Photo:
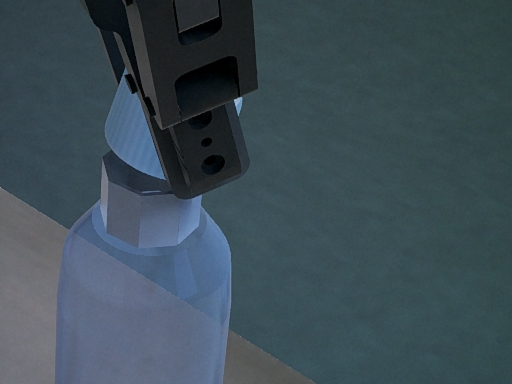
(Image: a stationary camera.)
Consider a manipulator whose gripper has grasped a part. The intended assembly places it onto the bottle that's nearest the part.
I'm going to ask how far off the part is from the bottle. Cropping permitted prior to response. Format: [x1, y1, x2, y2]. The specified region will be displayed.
[80, 70, 280, 270]
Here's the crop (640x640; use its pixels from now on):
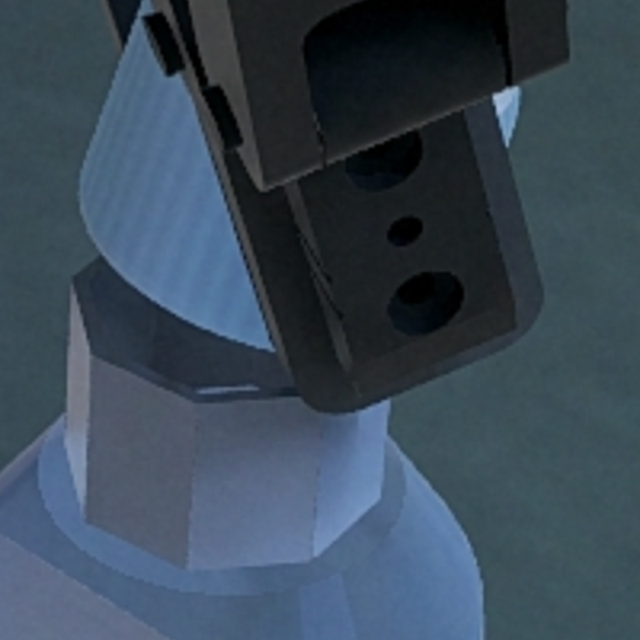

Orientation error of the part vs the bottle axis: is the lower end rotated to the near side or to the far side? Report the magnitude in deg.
4° to the near side

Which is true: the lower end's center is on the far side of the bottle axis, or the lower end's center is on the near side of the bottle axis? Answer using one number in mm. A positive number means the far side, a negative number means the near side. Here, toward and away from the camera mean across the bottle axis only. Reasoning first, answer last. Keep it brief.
Lower end at x=266, y=244, bottle at x=233, y=305
Gap along the axis ≈ 6.5 mm
Pushed straight on, it lands at x=262, y=304
Its miss has a component of 2.6 px to the far side
Scale that way ≈ 6.9 px/mm
Offset = 2.6 / 6.9 = 0.4 mm
So: 0.4

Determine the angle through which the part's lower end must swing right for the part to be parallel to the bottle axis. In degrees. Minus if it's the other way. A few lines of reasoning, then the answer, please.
Lower end at x=266, y=244
10 mm back along its center line: x=299, y=148
If it were straight, that would be at x=273, y=148
The difference has a component of 26.1 px right
At about 11.84 px/mm, that's 26.1 / 11.84 = 2.2 mm
Its top leans asin(2.2 / 10) = 13° that way, so its lower end points left
So: 13

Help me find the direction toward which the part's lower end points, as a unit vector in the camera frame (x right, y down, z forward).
[-0.31, 0.80, 0.52]

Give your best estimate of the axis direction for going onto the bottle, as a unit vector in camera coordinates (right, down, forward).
[-0.10, 0.79, 0.61]
